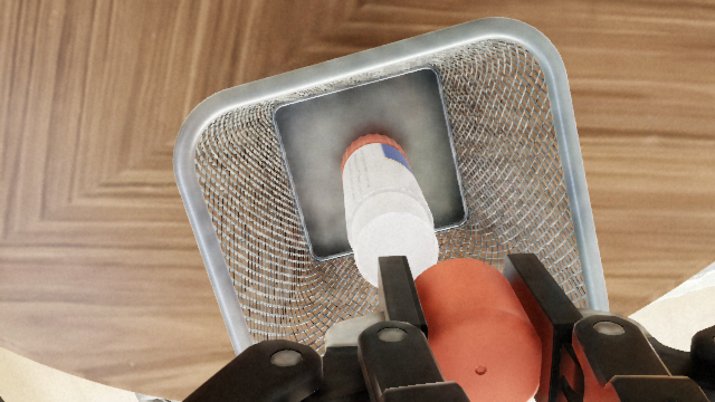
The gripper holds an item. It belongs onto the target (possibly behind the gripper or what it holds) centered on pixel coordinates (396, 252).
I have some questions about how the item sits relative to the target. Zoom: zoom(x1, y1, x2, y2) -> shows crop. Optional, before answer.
zoom(300, 82, 620, 402)
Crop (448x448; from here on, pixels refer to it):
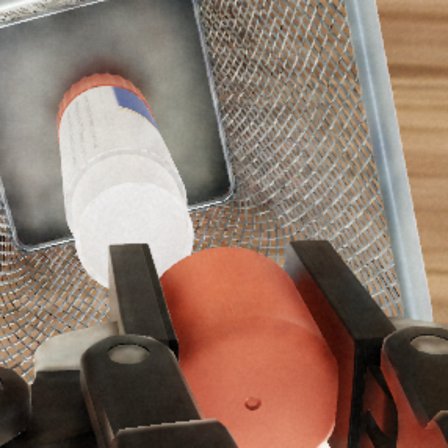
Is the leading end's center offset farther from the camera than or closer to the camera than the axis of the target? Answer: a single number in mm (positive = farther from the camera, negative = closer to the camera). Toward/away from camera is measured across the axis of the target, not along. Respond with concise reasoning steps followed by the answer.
Leading end at (221, 320), target at (134, 238)
Gap along the axis ≈ 30.3 mm
Pushed straight on, it lands at (194, 253)
Its miss has a component of 32.9 px farther from the camera
Scale that way ≈ 4.76 px/mm
Offset = 32.9 / 4.76 = 6.9 mm
=> +6.9
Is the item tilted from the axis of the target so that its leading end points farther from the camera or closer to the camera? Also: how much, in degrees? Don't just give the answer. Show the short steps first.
Leading end at (221, 320)
20 mm back along its center line: (245, 382)
If it were straight, that would be at (246, 379)
The difference has a component of 2.8 px farther from the camera
At about 6.01 px/mm, that's 2.8 / 6.01 = 0.5 mm
Its rear end leans asin(0.5 / 20) = 1° that way, so its leading end points closer to the camera
=> 1° closer
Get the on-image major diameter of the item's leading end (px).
161
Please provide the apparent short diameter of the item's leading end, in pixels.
142
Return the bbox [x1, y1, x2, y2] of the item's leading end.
[141, 246, 301, 390]
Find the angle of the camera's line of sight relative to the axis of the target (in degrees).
21
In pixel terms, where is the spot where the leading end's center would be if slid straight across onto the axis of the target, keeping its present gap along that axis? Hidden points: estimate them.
(151, 303)
